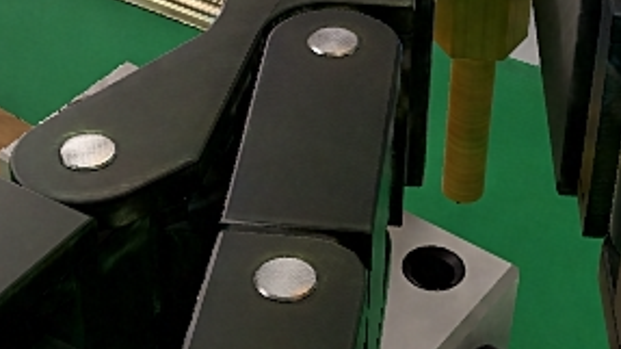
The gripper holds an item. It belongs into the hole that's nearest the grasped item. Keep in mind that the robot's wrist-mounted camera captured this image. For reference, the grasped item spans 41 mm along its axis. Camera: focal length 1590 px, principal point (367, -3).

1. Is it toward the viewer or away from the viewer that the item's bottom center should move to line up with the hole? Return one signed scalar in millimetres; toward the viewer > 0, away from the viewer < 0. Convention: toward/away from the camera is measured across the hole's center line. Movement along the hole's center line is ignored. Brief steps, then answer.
Bottom at (462, 194), hole at (433, 268)
Gap along the axis ≈ 14.8 mm
Pushed straight in, it lands at (451, 284)
Its miss has a component of 14.2 px toward the viewer
Scale that way ≈ 5.73 px/mm
Offset = 14.2 / 5.73 = 2.5 mm
So: -2.5
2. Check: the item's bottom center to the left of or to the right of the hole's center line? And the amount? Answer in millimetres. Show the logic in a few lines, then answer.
Bottom at (462, 194), hole at (433, 268)
Gap along the axis ≈ 14.8 mm
Pushed straight in, it lands at (451, 284)
Its miss has a component of 20.0 px to the right
Scale that way ≈ 8.08 px/mm
Offset = 20.0 / 8.08 = 2.5 mm
So: Right, 2.5 mm
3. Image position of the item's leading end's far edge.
(464, 180)
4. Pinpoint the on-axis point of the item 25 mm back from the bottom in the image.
(477, 19)
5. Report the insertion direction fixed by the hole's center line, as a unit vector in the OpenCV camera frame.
[-0.05, 0.82, 0.57]
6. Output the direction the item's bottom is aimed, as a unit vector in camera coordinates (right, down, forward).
[-0.03, 0.83, 0.56]
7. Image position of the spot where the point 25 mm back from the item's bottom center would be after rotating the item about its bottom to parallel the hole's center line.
(482, 22)
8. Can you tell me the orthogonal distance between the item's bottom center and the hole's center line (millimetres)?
3.5 mm
